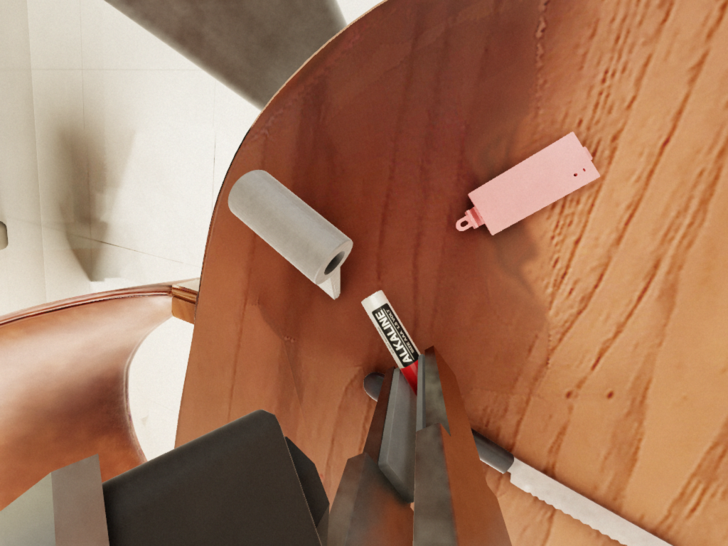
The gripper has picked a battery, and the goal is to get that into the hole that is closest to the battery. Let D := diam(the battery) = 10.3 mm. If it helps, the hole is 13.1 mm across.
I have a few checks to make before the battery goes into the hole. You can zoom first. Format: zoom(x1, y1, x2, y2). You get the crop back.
zoom(270, 200, 450, 380)
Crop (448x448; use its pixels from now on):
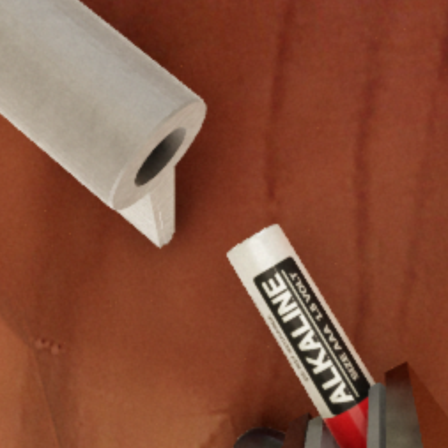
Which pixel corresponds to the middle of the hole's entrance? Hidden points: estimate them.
(161, 156)
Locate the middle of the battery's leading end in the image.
(251, 237)
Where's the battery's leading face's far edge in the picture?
(252, 238)
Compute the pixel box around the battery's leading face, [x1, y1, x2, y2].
[225, 222, 276, 253]
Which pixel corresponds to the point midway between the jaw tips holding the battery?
(372, 431)
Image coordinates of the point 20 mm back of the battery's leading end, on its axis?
(313, 341)
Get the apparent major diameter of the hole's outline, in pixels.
76
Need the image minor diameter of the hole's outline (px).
20
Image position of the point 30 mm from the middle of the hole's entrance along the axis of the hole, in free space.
(297, 270)
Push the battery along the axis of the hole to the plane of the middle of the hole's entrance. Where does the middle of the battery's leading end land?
(161, 163)
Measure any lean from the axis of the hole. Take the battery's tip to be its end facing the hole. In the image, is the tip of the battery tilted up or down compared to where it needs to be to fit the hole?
up
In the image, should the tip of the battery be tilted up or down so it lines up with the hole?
down
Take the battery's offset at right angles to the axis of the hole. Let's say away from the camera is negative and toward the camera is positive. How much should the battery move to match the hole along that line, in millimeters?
+3 mm
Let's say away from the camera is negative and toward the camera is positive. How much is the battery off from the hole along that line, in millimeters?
-3 mm
